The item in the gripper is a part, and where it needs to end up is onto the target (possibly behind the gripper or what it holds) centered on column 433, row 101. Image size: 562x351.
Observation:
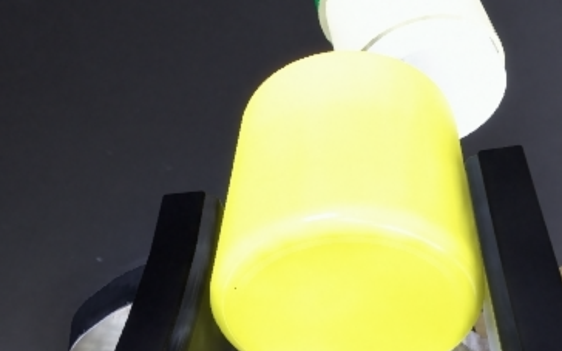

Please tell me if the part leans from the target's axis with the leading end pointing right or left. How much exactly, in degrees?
8 deg right
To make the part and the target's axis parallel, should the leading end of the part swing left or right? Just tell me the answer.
left
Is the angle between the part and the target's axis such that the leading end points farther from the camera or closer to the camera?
farther
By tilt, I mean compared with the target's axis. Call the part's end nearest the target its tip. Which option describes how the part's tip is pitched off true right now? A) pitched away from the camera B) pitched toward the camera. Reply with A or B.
A
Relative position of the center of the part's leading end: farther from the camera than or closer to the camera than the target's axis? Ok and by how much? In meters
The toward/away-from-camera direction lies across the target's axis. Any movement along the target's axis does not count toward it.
0.0061 m closer
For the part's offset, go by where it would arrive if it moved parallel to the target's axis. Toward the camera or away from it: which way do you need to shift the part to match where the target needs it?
Away
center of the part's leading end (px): (350, 139)
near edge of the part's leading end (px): (322, 52)
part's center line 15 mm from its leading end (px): (349, 217)
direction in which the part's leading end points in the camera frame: [-0.06, -0.61, 0.79]
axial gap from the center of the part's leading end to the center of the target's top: 0.0080 m
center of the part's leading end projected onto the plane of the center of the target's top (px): (341, 100)
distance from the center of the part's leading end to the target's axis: 0.0150 m
